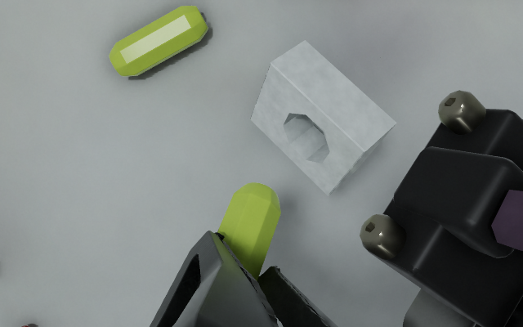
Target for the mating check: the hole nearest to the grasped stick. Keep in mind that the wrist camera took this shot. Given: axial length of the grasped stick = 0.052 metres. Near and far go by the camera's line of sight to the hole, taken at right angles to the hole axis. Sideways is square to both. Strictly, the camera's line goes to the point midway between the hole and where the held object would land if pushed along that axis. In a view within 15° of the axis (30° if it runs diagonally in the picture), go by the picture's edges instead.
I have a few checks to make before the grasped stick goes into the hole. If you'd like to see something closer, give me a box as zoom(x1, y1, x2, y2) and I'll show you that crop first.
zoom(140, 30, 420, 310)
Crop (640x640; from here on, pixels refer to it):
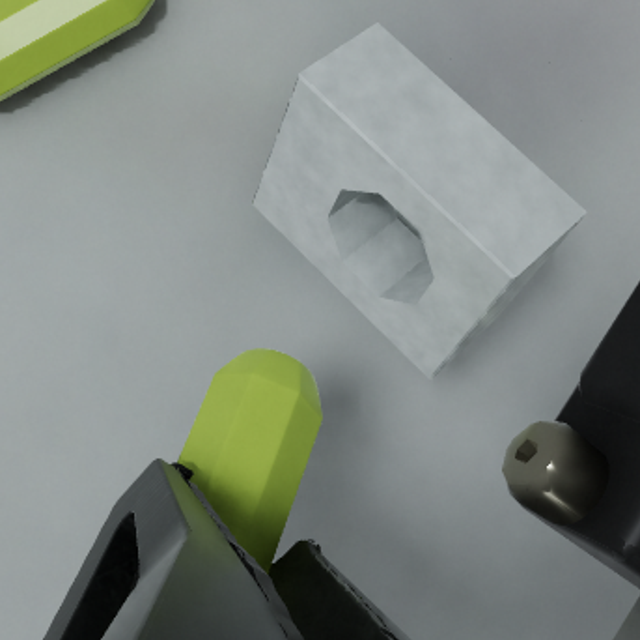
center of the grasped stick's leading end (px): [277, 369]
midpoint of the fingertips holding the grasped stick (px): [216, 533]
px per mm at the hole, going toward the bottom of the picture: 5.5
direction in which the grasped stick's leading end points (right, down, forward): [0.32, -0.79, 0.52]
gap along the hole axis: 32 mm
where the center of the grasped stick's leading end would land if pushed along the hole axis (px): [401, 267]
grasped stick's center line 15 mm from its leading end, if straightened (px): [212, 424]
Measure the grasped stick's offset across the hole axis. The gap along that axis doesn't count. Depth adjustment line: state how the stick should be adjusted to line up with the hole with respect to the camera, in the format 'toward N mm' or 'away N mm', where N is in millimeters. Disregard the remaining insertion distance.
away 1 mm
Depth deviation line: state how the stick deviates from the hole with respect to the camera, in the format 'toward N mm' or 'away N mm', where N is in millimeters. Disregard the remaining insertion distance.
toward 1 mm
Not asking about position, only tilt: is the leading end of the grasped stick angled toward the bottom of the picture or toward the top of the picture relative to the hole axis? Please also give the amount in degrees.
25 degrees up
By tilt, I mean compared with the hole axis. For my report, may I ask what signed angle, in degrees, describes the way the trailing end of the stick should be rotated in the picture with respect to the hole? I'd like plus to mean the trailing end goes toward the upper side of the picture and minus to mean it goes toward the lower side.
+25°
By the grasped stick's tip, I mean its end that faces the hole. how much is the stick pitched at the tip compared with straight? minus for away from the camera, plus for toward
-5°
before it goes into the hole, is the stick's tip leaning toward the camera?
no
